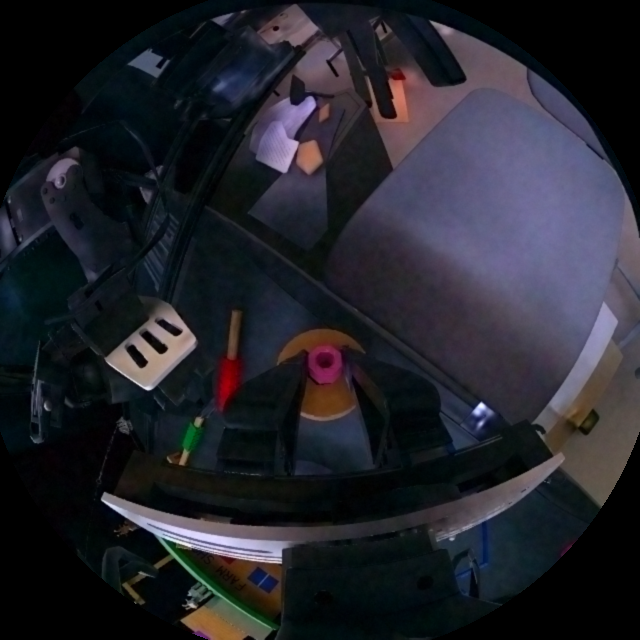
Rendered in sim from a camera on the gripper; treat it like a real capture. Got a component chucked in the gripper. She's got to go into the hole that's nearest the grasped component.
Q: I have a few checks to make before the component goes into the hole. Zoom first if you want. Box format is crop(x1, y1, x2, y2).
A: crop(280, 340, 380, 440)
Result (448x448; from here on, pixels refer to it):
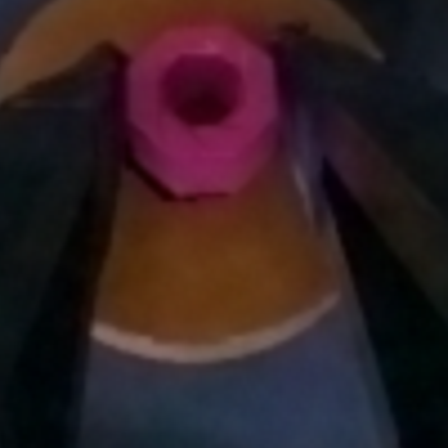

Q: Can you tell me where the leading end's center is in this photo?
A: (203, 131)

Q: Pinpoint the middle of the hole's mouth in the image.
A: (191, 132)

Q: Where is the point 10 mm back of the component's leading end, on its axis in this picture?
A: (202, 99)

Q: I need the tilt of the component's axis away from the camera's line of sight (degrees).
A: 26°

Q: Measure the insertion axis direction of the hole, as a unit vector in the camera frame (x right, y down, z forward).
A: [0.03, 0.54, 0.84]

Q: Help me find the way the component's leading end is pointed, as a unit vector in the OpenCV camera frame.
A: [0.03, 0.62, 0.79]

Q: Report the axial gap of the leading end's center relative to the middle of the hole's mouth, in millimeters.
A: 3.2 mm

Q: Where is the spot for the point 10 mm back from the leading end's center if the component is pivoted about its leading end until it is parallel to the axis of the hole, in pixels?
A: (202, 105)

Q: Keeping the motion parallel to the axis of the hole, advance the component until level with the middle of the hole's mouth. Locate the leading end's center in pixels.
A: (203, 139)

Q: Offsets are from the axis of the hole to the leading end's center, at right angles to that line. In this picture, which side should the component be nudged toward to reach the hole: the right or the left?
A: It should be nudged toward the left.

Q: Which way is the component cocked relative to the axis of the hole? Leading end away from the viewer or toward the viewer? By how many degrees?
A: Toward, 5°
